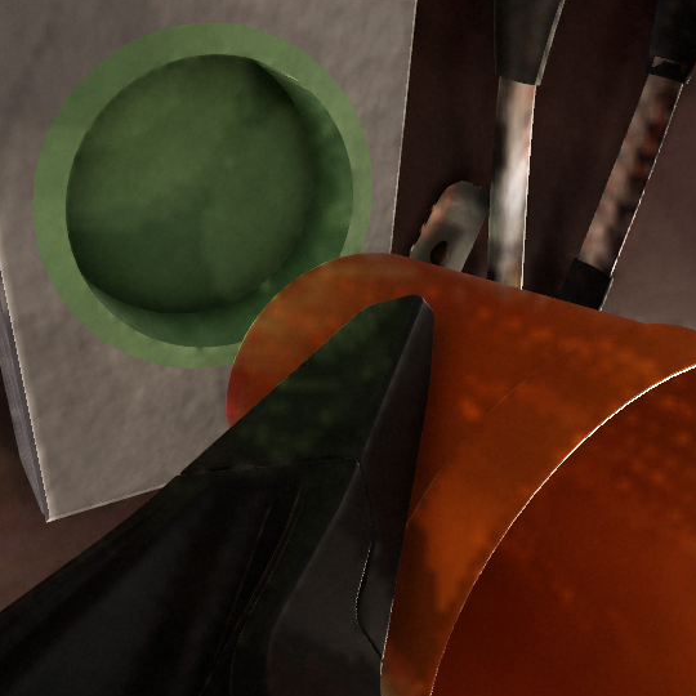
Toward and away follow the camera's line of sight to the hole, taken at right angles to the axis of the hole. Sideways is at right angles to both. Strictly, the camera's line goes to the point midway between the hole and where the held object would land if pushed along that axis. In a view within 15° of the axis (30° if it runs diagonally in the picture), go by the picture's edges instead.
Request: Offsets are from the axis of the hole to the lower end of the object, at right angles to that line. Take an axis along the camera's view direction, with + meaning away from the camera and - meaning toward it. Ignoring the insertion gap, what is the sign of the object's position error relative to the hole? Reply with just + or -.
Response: +
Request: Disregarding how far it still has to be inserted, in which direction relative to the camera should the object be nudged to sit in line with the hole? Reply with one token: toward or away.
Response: toward
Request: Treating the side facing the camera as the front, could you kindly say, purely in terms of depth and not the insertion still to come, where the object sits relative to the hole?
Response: Behind it
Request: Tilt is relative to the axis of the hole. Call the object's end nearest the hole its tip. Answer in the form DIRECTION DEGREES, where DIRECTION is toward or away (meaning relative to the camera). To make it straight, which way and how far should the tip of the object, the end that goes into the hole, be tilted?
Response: toward 8
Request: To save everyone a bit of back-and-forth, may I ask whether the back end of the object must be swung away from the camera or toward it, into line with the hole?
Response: Away
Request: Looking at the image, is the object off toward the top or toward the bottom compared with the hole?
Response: It's off toward the bottom of the image.
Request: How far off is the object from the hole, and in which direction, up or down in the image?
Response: 10.5 mm down
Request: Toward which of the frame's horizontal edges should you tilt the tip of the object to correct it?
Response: Toward the top edge
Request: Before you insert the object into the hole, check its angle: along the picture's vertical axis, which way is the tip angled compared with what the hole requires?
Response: Down
